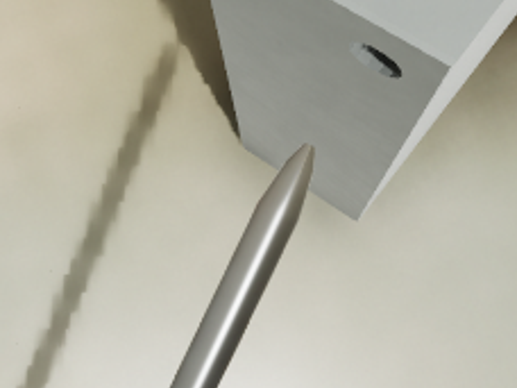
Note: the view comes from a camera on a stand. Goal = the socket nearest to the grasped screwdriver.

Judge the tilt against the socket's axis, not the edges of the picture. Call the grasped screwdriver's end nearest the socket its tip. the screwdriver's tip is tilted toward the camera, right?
yes
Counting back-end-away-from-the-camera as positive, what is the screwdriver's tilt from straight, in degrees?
8 degrees
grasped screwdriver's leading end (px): [309, 145]
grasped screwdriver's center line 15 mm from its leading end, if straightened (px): [208, 279]
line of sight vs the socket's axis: 72°
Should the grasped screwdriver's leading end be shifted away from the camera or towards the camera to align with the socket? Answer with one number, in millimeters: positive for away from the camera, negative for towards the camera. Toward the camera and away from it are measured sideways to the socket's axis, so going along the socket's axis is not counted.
0.0
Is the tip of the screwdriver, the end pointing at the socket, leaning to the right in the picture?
No
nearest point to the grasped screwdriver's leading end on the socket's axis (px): [310, 145]
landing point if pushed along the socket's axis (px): [374, 59]
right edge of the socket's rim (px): [401, 77]
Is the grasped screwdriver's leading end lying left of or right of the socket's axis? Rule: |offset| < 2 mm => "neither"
neither
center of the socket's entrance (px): [374, 60]
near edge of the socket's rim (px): [381, 51]
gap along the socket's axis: 9.4 mm
